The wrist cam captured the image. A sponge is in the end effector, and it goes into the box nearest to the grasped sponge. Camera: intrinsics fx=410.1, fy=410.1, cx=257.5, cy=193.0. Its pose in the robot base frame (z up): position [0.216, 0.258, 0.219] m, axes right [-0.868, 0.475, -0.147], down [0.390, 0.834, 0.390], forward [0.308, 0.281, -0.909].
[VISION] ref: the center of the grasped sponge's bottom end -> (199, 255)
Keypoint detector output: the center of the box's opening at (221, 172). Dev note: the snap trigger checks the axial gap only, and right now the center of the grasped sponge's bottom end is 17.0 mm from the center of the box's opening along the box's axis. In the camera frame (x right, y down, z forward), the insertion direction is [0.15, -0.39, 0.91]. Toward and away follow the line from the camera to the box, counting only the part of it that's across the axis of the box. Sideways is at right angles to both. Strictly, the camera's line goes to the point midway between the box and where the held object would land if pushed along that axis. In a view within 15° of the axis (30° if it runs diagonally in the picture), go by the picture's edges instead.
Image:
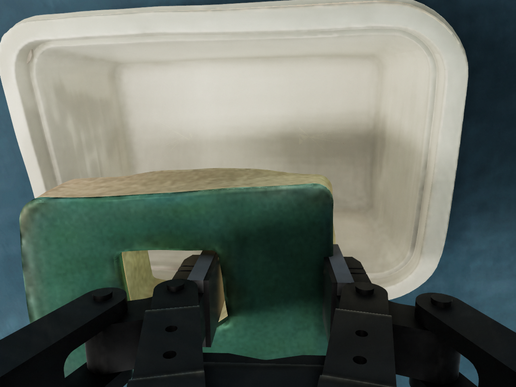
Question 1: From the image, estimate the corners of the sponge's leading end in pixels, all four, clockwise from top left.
(58, 169), (337, 167), (332, 337), (77, 334)
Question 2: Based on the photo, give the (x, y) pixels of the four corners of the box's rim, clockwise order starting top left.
(6, 38), (453, 22), (415, 294), (66, 273)
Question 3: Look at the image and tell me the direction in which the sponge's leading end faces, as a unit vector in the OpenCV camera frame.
[0.05, -0.21, 0.98]
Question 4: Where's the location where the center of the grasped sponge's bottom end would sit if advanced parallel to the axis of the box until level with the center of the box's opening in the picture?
(209, 235)
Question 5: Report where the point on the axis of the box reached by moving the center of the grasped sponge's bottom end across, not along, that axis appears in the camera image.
(211, 188)
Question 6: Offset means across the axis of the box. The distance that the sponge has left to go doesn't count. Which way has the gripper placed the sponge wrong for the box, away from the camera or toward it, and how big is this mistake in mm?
Away from the camera, 30 mm.
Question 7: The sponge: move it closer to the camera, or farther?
Closer
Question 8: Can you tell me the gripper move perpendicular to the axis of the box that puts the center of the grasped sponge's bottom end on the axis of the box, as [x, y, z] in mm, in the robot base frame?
[-20.4, -23.7, 0.0]
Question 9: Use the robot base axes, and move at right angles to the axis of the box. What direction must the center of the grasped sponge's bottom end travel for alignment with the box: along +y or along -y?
-y
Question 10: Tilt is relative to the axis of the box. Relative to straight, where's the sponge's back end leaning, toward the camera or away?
It's leaning toward the camera.
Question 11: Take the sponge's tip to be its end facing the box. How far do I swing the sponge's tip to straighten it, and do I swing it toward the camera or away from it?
12°, toward the camera
